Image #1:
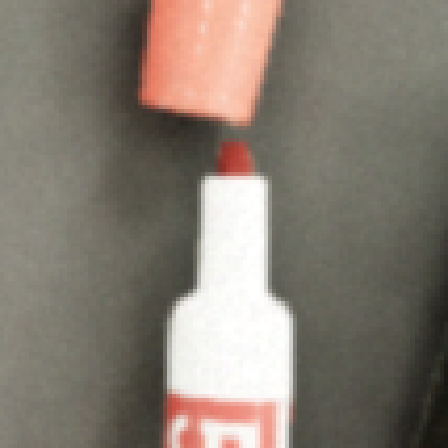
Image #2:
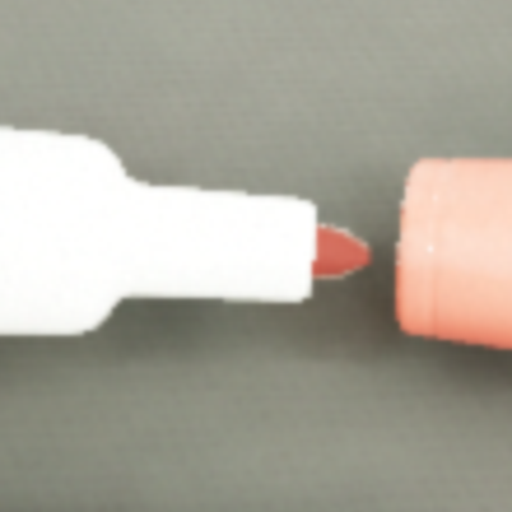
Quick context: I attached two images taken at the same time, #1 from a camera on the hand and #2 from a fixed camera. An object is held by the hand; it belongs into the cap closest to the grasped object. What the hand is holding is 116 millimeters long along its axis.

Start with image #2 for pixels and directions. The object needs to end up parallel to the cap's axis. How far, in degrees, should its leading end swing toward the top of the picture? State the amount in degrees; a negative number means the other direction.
-1

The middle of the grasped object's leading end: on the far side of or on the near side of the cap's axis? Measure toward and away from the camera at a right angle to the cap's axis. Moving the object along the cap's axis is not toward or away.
near side

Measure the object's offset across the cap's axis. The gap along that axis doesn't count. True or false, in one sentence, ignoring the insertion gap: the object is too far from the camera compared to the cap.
False, it is not too far from the camera.

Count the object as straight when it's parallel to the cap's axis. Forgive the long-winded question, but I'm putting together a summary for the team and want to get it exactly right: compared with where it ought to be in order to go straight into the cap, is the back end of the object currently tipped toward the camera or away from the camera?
Toward

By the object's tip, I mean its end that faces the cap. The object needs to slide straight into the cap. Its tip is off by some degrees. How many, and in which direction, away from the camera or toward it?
12 degrees, away from the camera.
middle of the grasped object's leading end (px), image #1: [234, 141]
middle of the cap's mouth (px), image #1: [194, 113]
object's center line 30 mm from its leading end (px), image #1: [230, 355]
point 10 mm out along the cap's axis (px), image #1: [181, 181]
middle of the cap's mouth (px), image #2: [408, 245]
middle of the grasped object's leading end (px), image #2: [368, 254]
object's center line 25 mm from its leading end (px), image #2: [78, 236]
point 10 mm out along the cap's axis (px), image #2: [298, 237]
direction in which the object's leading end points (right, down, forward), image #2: [0.99, 0.07, 0.12]
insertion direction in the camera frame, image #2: [0.99, 0.07, -0.09]
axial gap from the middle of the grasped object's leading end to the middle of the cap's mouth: 2.7 mm
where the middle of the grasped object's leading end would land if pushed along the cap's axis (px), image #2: [399, 257]
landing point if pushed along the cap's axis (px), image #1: [238, 122]
